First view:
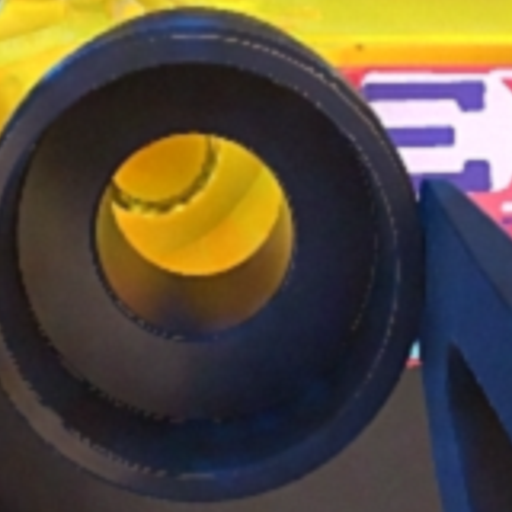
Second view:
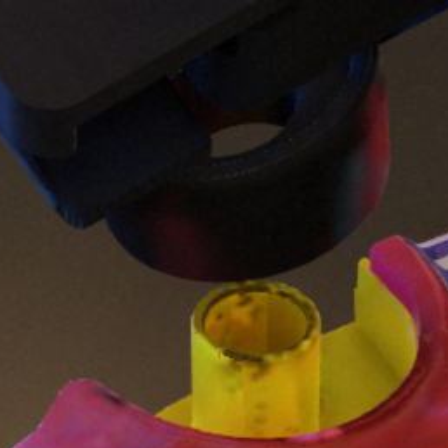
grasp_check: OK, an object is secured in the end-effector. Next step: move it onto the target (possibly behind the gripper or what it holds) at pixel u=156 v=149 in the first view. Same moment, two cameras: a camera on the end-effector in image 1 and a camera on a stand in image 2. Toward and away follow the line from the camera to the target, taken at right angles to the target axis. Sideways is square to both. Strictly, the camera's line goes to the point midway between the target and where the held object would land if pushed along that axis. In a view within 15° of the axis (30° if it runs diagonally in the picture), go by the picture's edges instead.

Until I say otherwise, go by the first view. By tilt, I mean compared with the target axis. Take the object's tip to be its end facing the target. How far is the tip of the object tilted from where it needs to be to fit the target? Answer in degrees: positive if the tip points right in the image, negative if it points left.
+11.2°

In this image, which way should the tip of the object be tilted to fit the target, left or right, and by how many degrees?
Left, 11.2 degrees

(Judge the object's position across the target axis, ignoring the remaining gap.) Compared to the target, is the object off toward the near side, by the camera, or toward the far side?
Toward the near side, 3 mm.

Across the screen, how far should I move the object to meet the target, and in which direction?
2 mm to the left

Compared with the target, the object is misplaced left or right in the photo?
Right
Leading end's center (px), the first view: (195, 185)
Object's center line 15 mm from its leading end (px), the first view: (194, 233)
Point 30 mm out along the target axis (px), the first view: (200, 223)
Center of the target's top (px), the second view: (255, 319)
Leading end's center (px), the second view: (245, 175)
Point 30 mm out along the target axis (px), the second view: (256, 167)
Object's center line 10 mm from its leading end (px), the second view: (232, 129)
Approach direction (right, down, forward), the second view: [0.05, 0.76, 0.65]
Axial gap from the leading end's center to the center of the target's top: 26 mm
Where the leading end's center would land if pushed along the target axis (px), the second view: (245, 307)
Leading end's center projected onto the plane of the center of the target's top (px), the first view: (158, 127)

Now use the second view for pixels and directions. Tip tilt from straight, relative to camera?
7.6° away from the camera.

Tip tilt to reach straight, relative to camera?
7.6° toward the camera.
